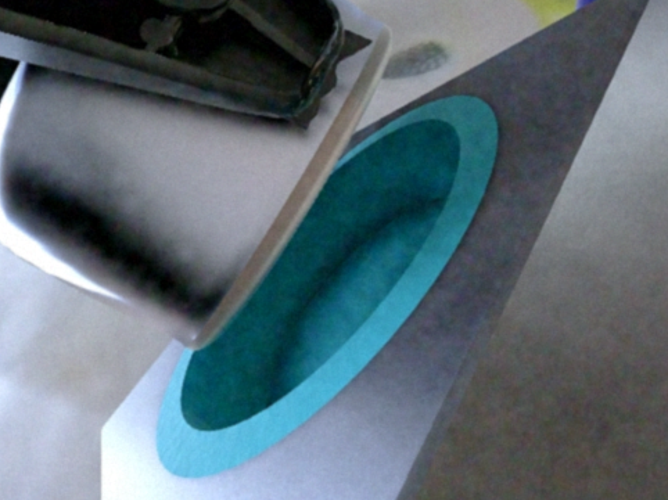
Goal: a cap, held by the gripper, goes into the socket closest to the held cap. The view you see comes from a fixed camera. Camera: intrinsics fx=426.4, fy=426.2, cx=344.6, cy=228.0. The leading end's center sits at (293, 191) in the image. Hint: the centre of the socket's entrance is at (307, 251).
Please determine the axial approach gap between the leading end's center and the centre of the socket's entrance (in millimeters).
10 mm
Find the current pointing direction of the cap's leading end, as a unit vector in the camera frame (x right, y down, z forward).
[0.83, 0.50, 0.23]
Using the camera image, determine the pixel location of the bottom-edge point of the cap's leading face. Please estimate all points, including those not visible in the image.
(204, 339)
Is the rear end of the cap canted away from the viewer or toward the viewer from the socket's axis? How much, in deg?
away, 6°
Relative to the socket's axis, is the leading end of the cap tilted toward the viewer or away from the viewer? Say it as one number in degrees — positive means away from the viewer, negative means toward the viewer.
-6
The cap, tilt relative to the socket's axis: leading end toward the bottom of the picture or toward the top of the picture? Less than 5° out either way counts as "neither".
up
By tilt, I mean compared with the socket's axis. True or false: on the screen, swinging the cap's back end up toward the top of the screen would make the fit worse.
False
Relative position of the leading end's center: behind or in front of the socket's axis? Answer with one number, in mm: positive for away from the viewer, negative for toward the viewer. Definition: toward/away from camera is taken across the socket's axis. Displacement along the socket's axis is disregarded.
+4
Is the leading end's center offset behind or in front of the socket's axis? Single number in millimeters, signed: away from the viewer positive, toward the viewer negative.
+4
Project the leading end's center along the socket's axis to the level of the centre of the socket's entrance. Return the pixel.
(326, 222)
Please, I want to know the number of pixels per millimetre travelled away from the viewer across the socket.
1.5
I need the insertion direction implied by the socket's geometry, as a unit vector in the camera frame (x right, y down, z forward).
[0.69, 0.65, 0.33]
